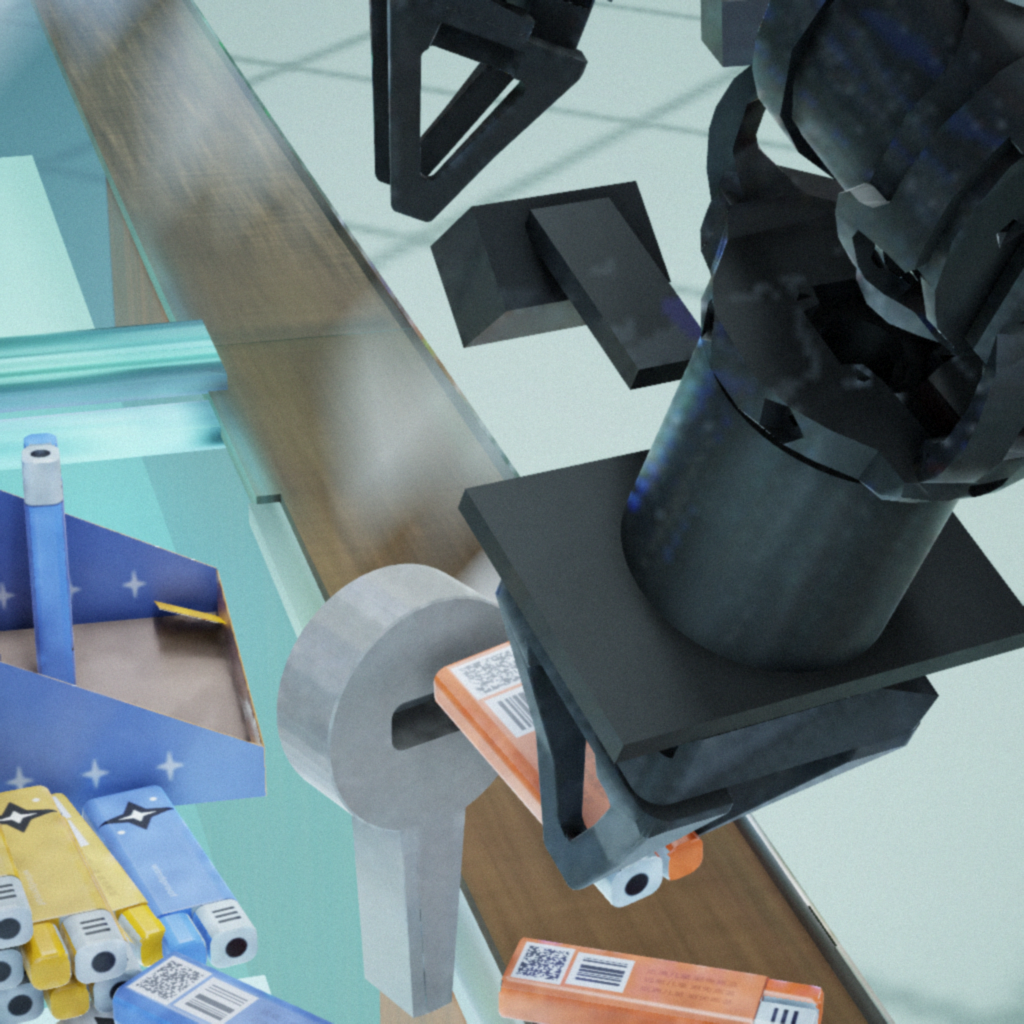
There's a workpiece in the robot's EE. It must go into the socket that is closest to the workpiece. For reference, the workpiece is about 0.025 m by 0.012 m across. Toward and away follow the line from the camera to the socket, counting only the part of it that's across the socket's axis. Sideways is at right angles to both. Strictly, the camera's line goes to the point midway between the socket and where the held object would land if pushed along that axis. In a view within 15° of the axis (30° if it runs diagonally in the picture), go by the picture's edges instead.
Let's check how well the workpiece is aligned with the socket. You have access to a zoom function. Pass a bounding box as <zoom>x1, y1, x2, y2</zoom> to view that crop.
<zoom>330, 520, 720, 910</zoom>
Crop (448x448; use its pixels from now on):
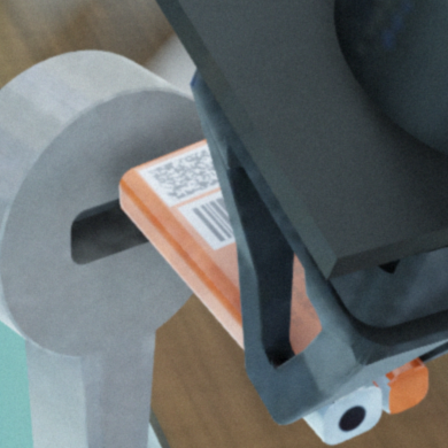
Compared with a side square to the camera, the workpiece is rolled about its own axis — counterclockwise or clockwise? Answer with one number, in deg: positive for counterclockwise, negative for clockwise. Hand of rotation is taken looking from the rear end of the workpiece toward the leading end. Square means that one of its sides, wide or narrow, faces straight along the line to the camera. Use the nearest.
-28.6
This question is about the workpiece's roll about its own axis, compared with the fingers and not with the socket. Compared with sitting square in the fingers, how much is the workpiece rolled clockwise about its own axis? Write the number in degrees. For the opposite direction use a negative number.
-9.6
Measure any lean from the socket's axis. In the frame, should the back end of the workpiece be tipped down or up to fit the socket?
up
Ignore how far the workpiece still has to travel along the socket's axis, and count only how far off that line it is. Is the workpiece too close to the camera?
Yes.
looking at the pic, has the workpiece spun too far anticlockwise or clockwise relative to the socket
anticlockwise
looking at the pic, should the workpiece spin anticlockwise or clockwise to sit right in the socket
clockwise
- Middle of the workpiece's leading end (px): x=169, y=173
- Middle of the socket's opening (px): x=120, y=225
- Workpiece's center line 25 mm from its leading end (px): x=229, y=239
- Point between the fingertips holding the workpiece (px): x=322, y=373
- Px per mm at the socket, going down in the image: 4.6
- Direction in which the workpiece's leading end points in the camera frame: [-0.50, -0.50, 0.70]
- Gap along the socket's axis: 13.7 mm
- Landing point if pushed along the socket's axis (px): x=131, y=149
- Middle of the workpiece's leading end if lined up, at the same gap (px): x=157, y=250
